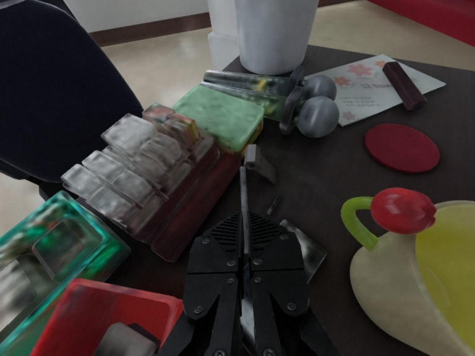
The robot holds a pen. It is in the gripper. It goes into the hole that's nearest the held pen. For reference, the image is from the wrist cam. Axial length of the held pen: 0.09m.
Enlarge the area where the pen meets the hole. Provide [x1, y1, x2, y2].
[170, 120, 270, 220]
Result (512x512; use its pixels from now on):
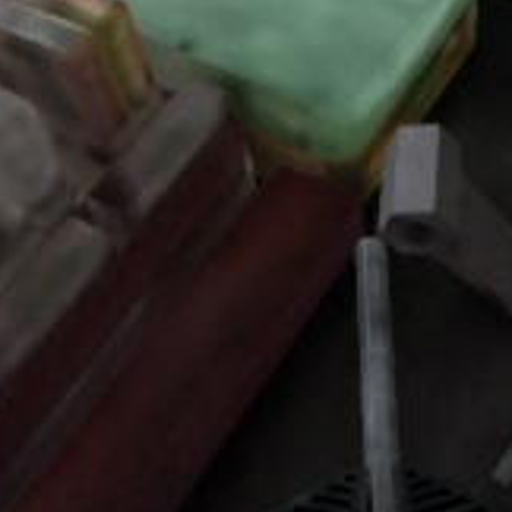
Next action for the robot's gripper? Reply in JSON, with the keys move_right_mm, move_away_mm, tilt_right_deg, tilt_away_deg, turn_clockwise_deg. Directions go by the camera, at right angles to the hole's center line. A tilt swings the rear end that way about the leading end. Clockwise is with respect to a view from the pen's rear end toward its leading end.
{"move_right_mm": 10.1, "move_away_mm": 1.7, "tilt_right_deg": -7, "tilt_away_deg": 2, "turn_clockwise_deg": 0}
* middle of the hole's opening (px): [417, 234]
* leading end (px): [370, 243]
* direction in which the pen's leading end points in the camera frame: [-0.03, -0.84, 0.55]
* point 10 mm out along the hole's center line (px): [414, 271]
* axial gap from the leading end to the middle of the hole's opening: 5 mm
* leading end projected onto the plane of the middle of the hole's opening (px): [372, 225]
